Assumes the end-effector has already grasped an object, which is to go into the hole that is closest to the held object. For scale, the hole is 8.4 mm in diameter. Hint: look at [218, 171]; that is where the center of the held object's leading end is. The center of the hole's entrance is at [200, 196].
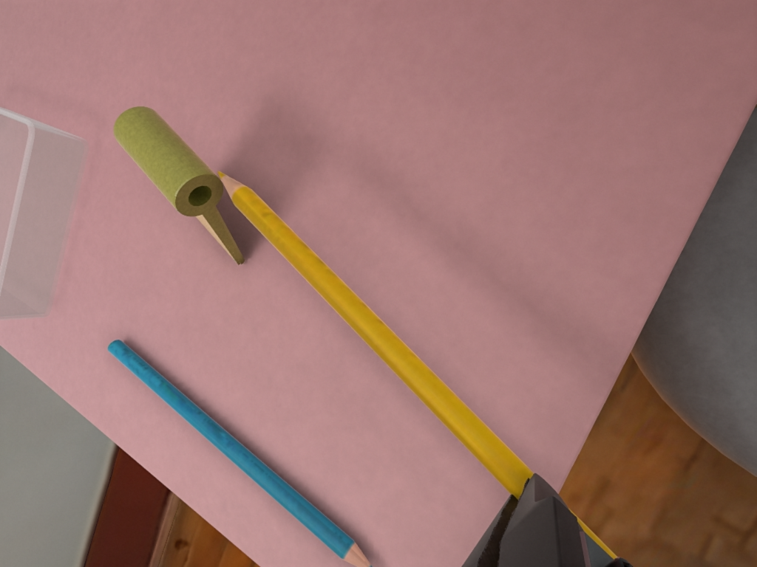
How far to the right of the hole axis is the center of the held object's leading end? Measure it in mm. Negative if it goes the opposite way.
9.8

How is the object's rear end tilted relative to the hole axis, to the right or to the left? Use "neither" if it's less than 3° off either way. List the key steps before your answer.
Leading end at [218, 171]
50 mm back along its center line: [314, 270]
If it were straight, that would be at [314, 272]
The difference has a component of 1.3 px to the right
At about 3.42 px/mm, that's 1.3 / 3.42 = 0.4 mm
Its rear end leans asin(0.4 / 50) = 0° that way
So: neither

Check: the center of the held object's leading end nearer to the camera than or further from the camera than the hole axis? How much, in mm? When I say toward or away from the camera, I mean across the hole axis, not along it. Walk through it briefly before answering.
Leading end at [218, 171], hole at [200, 196]
Gap along the axis ≈ 0.3 mm
Pushed straight in, it lands at [217, 171]
Its miss has a component of 7.9 px nearer to the camera
Scale that way ≈ 2.17 px/mm
Offset = 7.9 / 2.17 = 3.6 mm
So: nearer, 3.6 mm

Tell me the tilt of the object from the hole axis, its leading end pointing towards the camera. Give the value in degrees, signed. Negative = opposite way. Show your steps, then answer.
If it were straight, the object would be seen about 48° from end-on
It's seen about 48° from end-on
Its rear end leans 48 - 48 = 0°
So: 0
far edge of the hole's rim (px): [206, 202]
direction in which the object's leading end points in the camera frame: [-0.68, -0.66, 0.31]
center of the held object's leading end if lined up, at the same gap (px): [200, 196]
